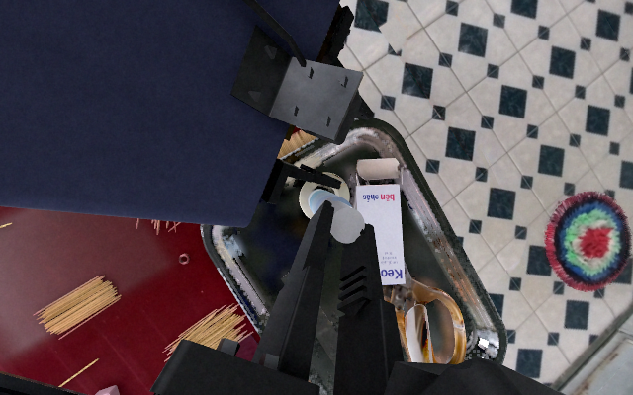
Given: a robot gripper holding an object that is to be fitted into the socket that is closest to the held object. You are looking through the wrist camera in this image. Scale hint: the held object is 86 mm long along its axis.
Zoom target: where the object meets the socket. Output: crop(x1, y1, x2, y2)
crop(280, 140, 380, 240)
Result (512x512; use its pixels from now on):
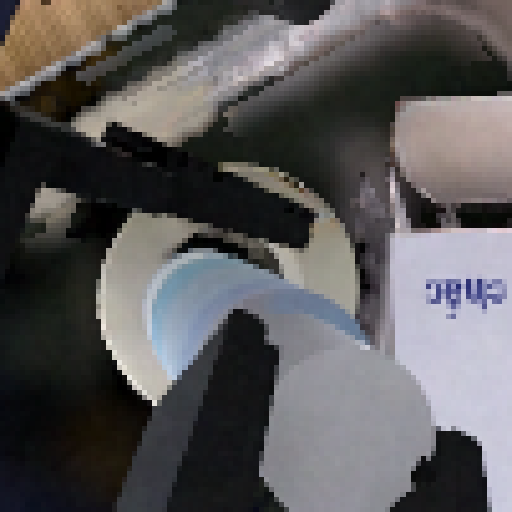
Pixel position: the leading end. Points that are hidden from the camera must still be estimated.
(202, 310)
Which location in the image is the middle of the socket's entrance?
(231, 294)
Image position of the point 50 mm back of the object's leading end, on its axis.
(262, 363)
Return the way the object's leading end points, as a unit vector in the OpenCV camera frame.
[-0.14, -0.12, 0.98]
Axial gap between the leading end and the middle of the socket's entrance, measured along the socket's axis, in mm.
Can't tell exactly when looking along the axis: about 0 to 18 mm. A look from the side would help.
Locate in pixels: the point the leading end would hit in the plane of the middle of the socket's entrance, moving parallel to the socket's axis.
(197, 310)
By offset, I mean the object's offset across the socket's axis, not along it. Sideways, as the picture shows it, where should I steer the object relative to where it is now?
Further right
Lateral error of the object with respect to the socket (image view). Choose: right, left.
Left
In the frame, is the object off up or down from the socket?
down
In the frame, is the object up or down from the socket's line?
It's down from the line in the frame.
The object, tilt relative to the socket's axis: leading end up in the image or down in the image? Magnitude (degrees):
up, 7°
